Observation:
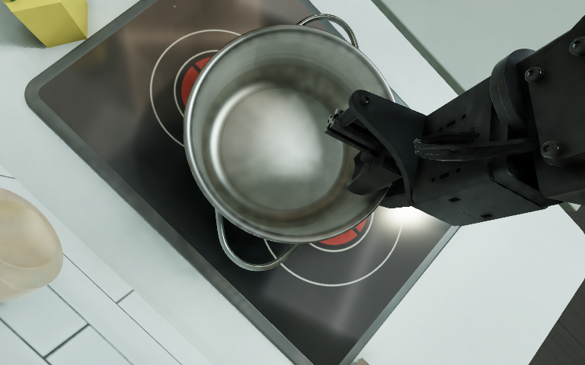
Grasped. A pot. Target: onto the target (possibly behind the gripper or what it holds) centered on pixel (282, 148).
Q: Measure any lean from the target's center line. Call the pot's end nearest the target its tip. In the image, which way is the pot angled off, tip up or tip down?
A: Tip up

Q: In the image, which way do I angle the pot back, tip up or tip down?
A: Tip down
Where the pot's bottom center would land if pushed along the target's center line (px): [283, 149]
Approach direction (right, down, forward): [-0.20, 0.11, 0.97]
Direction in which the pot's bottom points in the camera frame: [-0.18, 0.08, 0.98]

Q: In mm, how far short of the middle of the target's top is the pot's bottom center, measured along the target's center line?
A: Unclear from this far: roughly 0 to 12 mm. A closer look would help.

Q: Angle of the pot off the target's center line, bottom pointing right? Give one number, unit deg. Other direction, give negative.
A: +1
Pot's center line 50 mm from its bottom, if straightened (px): [300, 129]
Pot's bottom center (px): [283, 148]
